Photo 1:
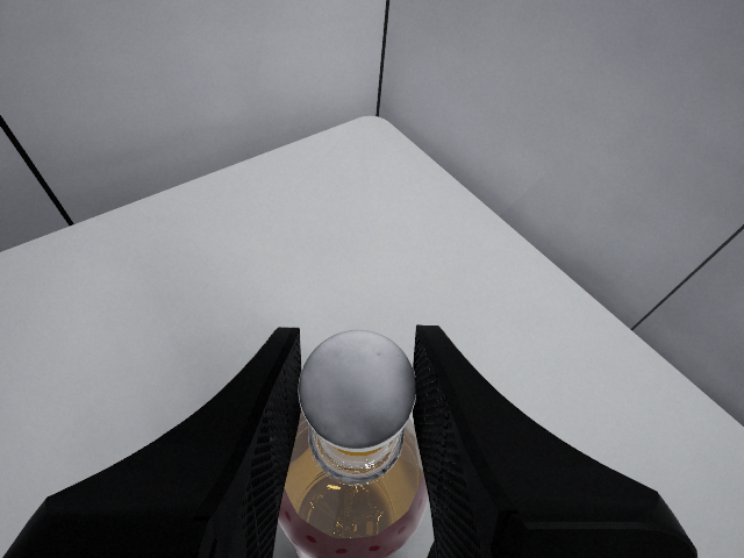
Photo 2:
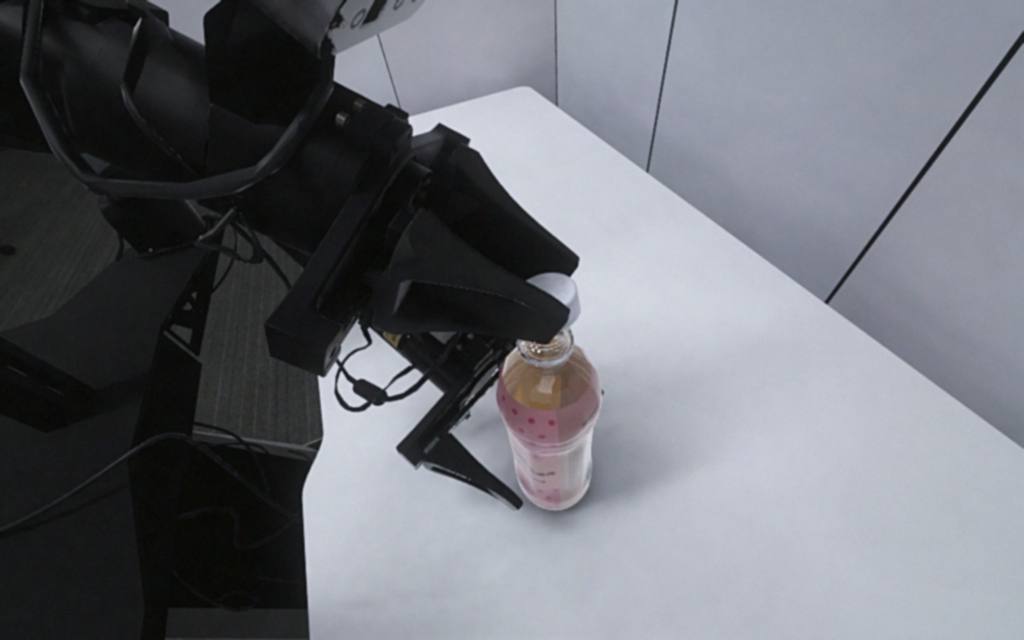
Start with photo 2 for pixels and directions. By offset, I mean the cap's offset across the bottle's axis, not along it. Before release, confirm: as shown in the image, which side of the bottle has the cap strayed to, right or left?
Right

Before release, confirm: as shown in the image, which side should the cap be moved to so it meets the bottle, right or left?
Left

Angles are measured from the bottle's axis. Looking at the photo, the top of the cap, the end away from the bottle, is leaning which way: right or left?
left

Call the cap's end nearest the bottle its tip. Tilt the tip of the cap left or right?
Left

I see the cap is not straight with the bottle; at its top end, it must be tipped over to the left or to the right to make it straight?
It must be tipped to the right.

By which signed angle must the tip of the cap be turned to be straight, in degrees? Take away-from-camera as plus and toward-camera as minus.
+7°
